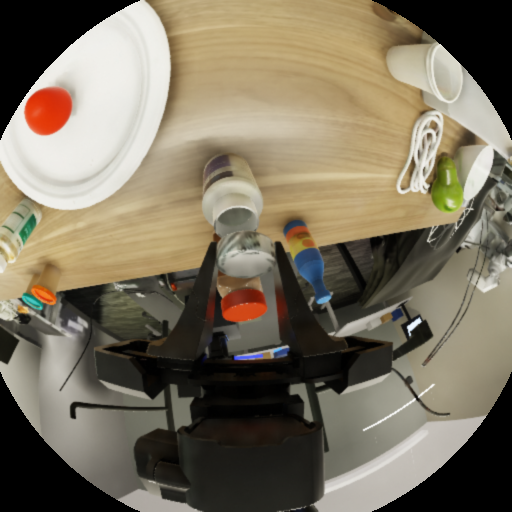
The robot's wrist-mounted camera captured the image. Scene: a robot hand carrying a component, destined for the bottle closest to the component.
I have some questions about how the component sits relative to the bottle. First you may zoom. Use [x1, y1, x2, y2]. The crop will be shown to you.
[190, 200, 290, 300]
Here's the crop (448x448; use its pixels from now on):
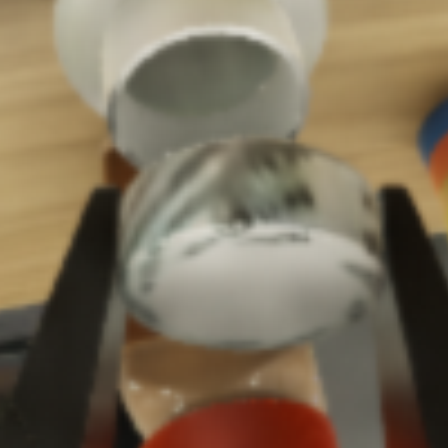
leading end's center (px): (248, 205)
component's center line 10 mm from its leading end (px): (249, 262)
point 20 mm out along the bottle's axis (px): (229, 208)
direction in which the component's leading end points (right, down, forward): [-0.05, -0.87, 0.50]
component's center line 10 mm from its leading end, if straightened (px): (259, 254)
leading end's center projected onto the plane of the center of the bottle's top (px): (241, 173)
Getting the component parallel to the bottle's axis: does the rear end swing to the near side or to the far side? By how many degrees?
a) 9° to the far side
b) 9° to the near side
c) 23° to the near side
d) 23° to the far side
b
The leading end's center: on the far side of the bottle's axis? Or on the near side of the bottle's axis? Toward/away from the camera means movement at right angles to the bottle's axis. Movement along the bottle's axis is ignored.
far side
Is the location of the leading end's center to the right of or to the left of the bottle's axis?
right
